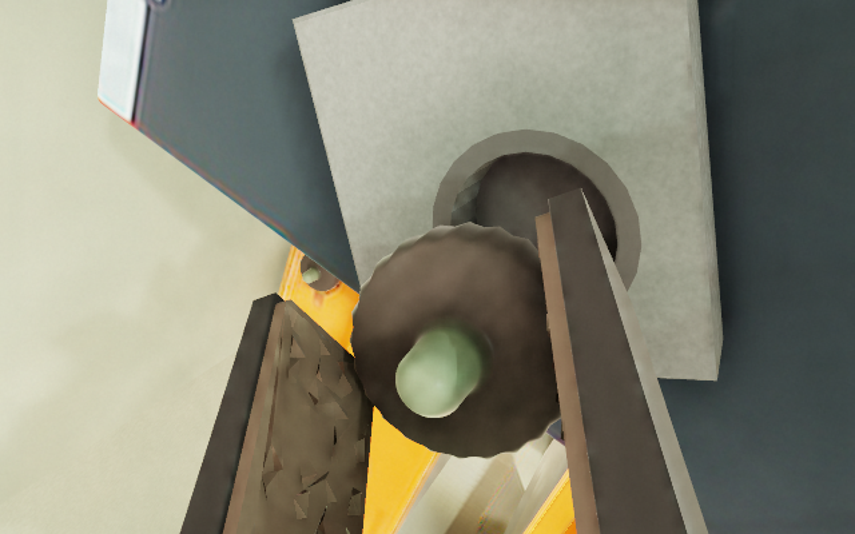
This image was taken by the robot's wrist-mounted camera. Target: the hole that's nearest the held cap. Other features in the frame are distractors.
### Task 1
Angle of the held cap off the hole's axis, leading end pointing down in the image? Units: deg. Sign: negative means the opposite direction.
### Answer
11
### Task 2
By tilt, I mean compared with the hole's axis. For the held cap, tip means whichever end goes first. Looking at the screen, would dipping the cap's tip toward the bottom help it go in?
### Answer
No
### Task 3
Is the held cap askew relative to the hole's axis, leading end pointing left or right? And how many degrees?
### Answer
Left, 8°
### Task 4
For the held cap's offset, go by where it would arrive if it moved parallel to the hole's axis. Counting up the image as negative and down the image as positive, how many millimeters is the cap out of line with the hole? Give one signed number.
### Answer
+2.6 mm
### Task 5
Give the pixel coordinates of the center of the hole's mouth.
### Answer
x=528, y=238
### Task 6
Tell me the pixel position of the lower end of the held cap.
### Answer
x=472, y=332
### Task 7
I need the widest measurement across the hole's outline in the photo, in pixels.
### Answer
174 px
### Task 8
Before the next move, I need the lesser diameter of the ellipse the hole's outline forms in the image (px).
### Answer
157 px
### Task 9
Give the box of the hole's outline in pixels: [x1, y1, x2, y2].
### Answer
[450, 151, 617, 316]
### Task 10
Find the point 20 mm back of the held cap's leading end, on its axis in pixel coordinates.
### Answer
x=434, y=378
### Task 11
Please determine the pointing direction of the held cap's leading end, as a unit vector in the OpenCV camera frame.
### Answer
[0.31, -0.20, 0.93]
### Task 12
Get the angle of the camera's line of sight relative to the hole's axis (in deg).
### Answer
26°
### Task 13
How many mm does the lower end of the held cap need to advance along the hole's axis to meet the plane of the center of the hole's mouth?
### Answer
38.5 mm
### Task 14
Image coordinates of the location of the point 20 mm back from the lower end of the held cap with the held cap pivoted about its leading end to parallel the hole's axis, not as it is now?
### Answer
x=412, y=398
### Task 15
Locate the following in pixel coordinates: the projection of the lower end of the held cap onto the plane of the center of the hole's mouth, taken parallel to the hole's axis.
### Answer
x=544, y=252
